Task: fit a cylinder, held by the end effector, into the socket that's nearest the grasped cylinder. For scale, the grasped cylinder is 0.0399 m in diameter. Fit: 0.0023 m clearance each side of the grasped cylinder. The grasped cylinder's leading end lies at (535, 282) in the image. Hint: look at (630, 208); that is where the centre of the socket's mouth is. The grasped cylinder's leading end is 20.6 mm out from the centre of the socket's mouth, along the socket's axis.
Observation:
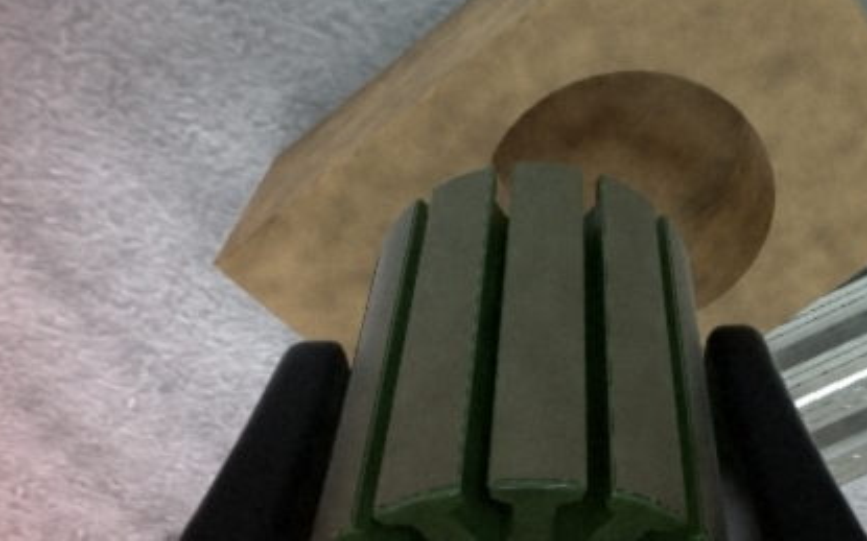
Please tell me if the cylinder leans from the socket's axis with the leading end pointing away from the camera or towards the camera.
towards
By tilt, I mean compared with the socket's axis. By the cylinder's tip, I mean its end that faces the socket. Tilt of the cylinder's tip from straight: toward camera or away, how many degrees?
Toward, 11°
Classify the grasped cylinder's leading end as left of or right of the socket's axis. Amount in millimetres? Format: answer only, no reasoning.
left, 13.9 mm
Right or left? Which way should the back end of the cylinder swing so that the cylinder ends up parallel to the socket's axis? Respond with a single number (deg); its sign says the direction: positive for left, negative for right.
-2
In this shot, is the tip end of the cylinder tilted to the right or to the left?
It's tilted to the right.
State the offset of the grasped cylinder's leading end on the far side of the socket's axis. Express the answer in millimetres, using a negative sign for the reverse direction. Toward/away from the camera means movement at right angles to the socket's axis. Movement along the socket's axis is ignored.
-2.1
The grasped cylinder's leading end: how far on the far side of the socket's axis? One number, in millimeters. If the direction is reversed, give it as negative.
-2.1
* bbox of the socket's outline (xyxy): [480, 70, 774, 329]
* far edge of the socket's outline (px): (637, 328)
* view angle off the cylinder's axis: 45 degrees
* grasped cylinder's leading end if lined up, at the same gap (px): (643, 285)
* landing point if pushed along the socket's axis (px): (536, 204)
